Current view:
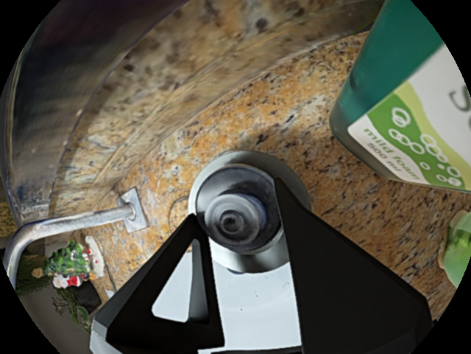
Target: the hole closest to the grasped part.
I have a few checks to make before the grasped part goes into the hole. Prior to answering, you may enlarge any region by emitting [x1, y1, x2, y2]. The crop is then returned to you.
[110, 90, 320, 300]
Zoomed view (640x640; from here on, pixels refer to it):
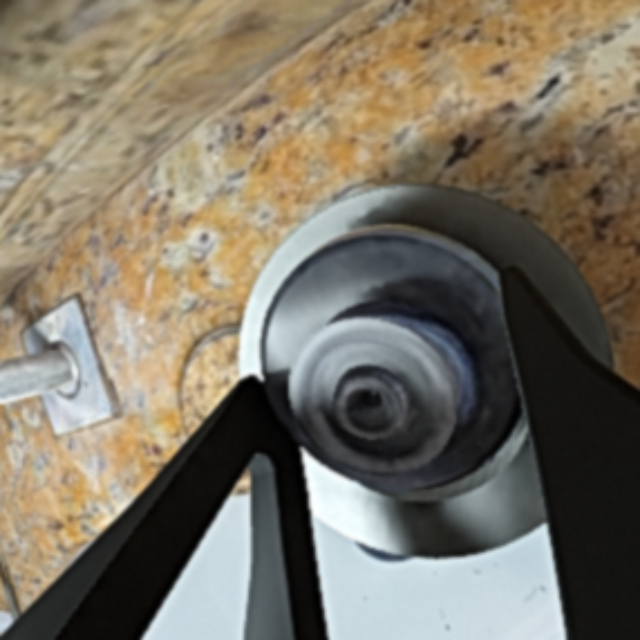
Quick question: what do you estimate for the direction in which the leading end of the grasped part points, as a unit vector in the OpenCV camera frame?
[0.24, -0.19, 0.95]
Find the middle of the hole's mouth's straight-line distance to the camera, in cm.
10.4 cm
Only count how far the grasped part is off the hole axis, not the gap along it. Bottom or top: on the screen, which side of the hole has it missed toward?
top
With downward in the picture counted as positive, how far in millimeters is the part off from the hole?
-7 mm
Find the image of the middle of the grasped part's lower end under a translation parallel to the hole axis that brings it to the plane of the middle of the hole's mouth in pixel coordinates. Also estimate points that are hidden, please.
(406, 353)
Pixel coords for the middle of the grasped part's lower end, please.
(394, 362)
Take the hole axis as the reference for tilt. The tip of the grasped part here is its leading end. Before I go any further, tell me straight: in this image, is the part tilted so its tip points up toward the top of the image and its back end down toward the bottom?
Yes
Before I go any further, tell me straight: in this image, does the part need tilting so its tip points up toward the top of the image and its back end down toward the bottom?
No
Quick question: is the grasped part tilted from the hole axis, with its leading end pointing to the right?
no
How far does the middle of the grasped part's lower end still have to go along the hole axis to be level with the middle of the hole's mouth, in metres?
0.008 m
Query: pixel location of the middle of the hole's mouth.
(407, 388)
